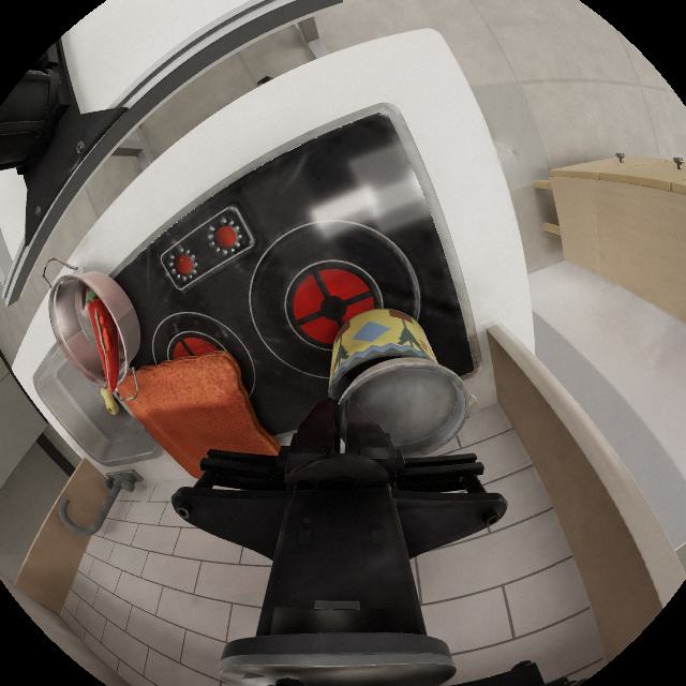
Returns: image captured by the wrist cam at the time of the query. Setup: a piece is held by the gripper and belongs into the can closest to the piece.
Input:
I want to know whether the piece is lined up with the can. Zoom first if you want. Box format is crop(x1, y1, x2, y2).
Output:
crop(290, 270, 500, 480)
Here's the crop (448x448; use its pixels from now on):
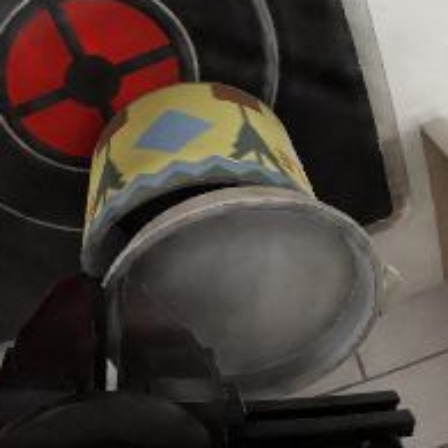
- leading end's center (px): (238, 290)
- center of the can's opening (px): (210, 286)
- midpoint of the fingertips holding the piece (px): (108, 321)
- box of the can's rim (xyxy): [87, 184, 328, 365]
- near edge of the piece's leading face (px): (222, 188)
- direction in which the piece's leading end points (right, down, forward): [0.01, -0.50, 0.87]
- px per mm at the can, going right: 4.2
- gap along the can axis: 6 mm
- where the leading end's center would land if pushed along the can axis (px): (234, 273)
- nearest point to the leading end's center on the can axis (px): (212, 304)

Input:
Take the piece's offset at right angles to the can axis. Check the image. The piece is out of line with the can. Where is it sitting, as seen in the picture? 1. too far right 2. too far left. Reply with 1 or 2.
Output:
1

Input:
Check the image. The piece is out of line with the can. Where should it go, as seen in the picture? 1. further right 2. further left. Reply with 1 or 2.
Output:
2

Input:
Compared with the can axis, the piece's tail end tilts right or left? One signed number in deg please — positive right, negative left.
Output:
1
